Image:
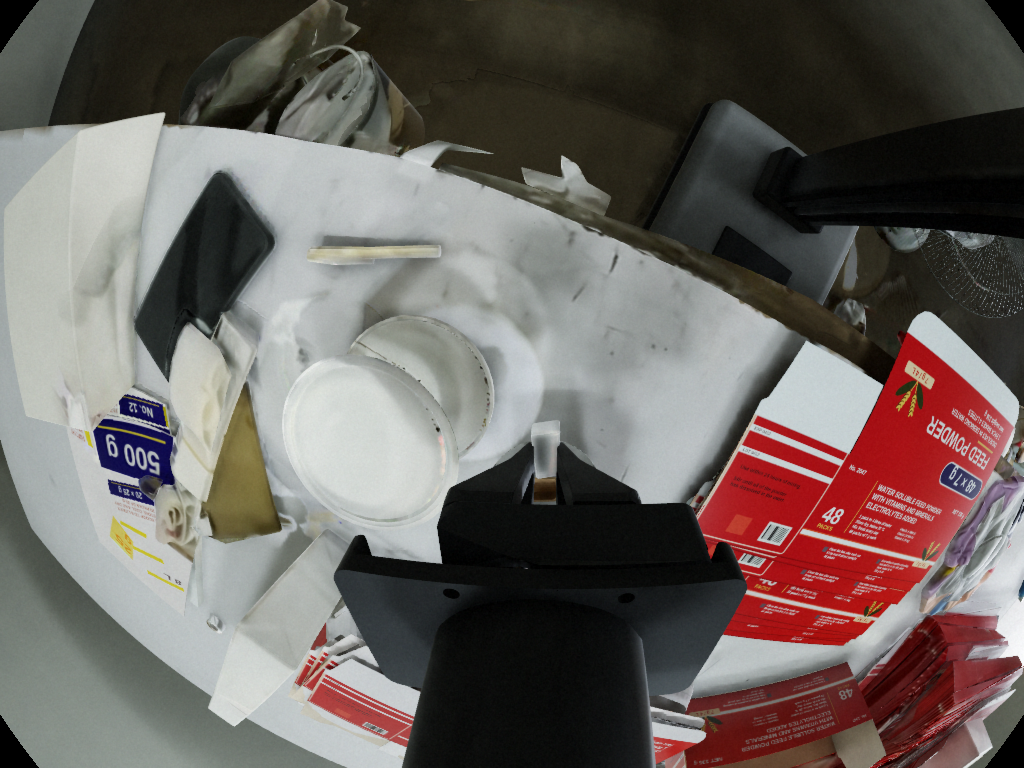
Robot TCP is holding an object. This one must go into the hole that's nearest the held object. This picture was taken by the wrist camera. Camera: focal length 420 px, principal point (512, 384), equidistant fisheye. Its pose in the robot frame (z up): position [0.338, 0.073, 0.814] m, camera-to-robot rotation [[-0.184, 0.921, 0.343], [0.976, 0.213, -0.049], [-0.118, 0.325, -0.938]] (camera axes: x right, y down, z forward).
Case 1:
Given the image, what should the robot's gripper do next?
Swing the object's rear end 4° left and 21° to the near side, pivoting on its leading end. Move the object 2 mm left. Then push it straight in.
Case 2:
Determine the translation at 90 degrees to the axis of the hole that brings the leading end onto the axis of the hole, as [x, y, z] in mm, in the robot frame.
[1.0, -2.2, 0.6]
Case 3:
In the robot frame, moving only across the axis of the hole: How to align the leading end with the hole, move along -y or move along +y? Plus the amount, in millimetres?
-y, 2 mm
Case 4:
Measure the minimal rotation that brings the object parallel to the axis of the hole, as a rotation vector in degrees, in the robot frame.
[-5, 21, 1]
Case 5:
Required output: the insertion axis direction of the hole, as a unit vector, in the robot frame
[0.80, 0.21, -0.56]
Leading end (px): (546, 472)
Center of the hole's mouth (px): (543, 489)
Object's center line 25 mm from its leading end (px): (544, 429)
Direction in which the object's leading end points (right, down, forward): [0.07, 0.86, 0.51]
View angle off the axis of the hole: 23°
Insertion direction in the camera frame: [0.12, 0.60, 0.79]
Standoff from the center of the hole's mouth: 18 mm
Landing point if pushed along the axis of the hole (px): (547, 488)
